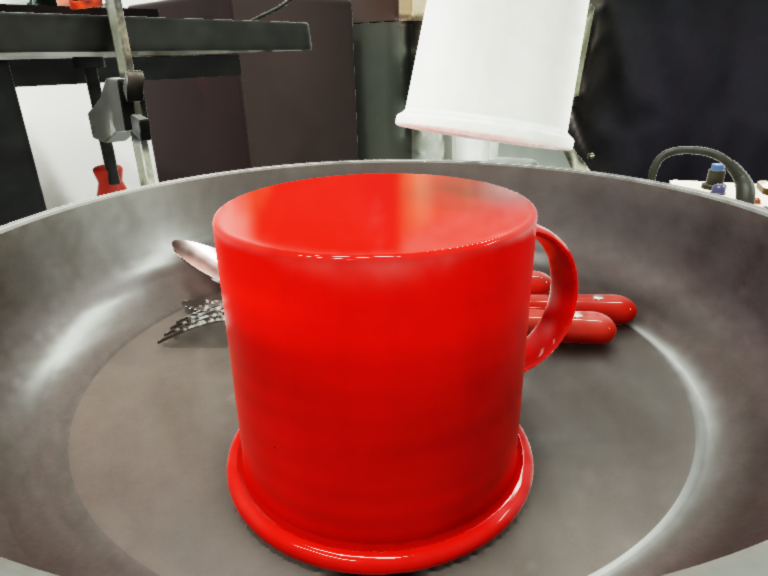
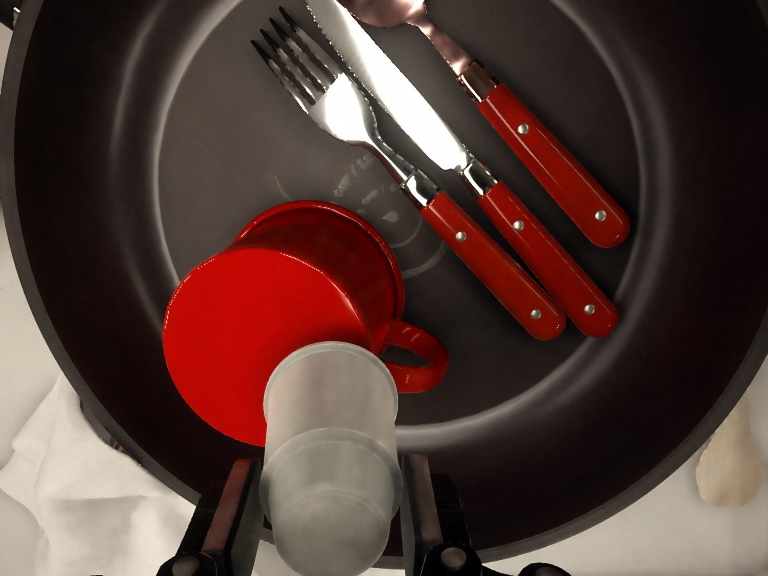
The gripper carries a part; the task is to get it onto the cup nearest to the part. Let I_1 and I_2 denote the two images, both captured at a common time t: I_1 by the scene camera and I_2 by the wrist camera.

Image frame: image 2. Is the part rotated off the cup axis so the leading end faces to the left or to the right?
left
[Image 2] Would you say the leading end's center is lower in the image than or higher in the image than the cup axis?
lower
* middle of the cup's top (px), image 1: (375, 203)
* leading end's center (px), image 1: (481, 137)
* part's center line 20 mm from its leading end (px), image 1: (496, 57)
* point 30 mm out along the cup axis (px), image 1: (371, 79)
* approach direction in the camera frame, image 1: [0.02, 0.92, 0.39]
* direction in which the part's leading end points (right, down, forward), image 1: [-0.14, 0.96, 0.25]
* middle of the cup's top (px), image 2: (264, 353)
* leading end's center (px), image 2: (331, 402)
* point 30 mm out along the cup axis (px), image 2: (234, 389)
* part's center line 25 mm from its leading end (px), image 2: (331, 440)
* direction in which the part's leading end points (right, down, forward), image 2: [-0.08, -0.29, 0.95]
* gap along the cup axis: 1.4 cm
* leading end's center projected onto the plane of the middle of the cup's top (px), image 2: (339, 384)
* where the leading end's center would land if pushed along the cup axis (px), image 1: (479, 191)
